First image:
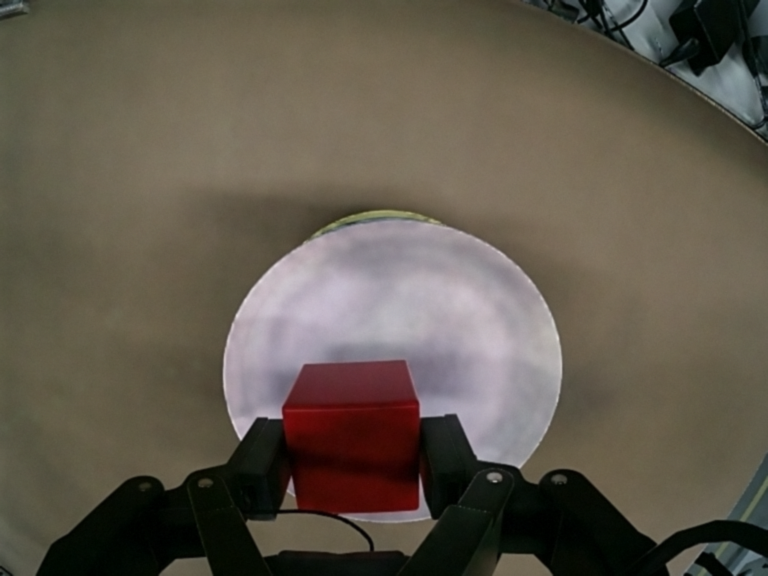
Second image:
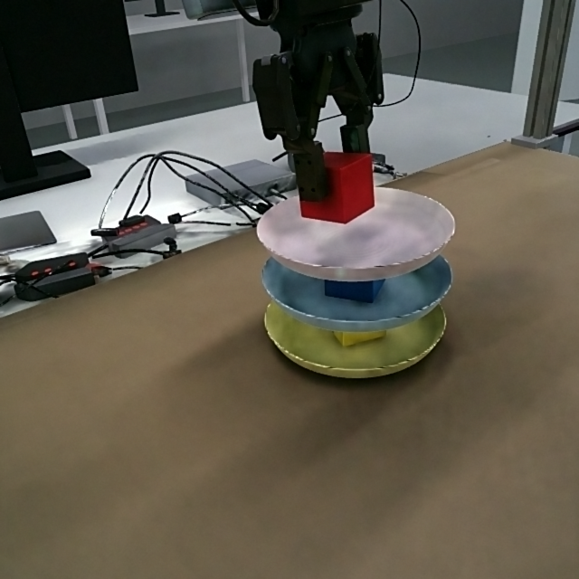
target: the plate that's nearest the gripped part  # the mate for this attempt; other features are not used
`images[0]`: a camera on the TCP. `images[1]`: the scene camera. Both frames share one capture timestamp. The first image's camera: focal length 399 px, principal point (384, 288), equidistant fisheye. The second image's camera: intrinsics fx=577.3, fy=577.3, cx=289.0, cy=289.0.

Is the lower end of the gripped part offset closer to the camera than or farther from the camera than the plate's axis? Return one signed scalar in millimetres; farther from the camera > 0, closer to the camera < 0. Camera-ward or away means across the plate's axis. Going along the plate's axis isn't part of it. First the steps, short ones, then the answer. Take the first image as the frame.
The first image: leading end at (357, 409), plate at (394, 399)
The second image: leading end at (338, 212), plate at (353, 222)
Let g be the gap along the axis, d the offset away from the first image's camera, and s the offset to the right in the first image
s ≈ -19.0 mm
In the first image it looks 3.1 mm out along the axis: 0.5 g + 0.86 d + 0.08 s = 3.1
In the second image it looks 8.9 mm out along the axis: 0.91 g - 0.23 d + 0.34 s = 8.9
Solving: g = 15.9 mm, d = -3.9 mm
Answer: -3.9

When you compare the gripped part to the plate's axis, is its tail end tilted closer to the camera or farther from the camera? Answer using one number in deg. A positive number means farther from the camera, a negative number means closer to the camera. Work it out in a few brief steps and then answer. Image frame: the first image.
If it were straight, the gripped part would be seen about 31° from end-on
It's seen about 25° from end-on
Its tail end leans 31 - 25 = 6° closer to the camera, so its leading end points farther from the camera
Answer: -6
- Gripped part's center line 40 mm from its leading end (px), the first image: (355, 451)
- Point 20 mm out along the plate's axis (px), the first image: (397, 419)
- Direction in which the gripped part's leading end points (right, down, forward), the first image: [-0.04, -0.13, 0.99]
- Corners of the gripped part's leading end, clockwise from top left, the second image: (301, 218), (331, 201), (375, 207), (346, 225)
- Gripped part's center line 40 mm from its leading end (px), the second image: (334, 170)
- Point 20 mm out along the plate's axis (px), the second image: (353, 202)
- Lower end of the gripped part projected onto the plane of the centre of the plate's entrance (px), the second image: (338, 228)
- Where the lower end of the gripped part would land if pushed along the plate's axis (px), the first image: (358, 393)

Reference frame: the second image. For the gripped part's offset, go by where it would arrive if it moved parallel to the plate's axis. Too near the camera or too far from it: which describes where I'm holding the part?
Too near the camera.

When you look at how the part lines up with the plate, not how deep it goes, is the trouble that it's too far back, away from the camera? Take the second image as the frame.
No

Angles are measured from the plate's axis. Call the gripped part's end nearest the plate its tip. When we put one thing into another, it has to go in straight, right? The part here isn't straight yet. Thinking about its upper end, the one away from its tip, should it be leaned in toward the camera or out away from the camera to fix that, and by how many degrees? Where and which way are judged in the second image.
In toward the camera, 4 degrees.

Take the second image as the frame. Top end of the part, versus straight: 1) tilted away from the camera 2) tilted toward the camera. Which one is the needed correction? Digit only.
2
